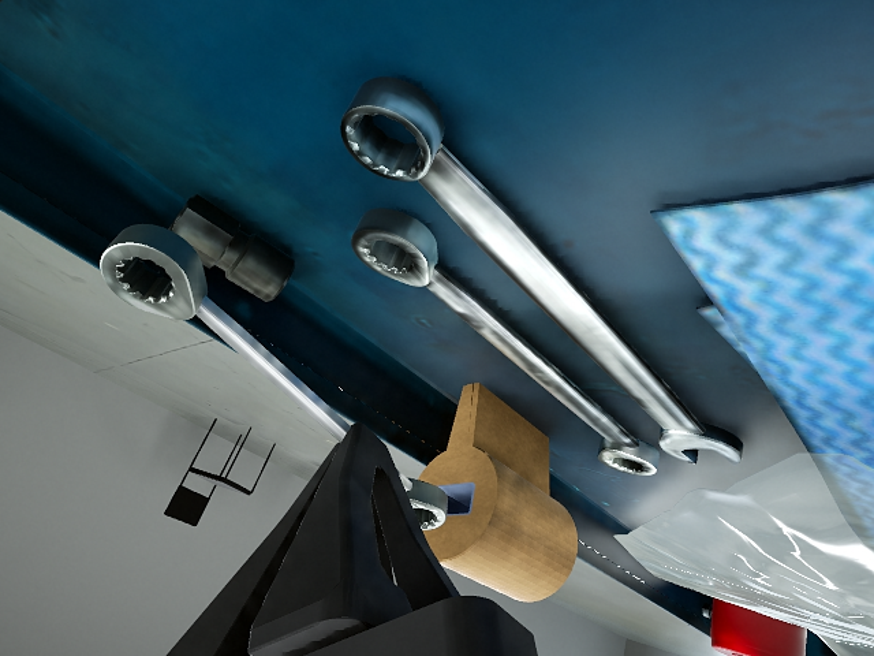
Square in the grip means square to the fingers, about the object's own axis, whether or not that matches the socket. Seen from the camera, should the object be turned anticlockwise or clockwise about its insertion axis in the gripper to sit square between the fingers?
Anticlockwise
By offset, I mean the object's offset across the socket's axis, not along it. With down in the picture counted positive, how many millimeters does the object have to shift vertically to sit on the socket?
-8.0 mm
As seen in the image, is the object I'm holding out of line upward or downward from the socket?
downward
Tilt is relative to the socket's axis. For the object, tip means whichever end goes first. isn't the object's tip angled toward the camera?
no
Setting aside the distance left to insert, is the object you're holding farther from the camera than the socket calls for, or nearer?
Nearer
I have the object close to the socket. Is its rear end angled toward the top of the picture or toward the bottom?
Top
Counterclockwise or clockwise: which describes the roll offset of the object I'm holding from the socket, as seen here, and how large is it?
Counterclockwise, 14°.
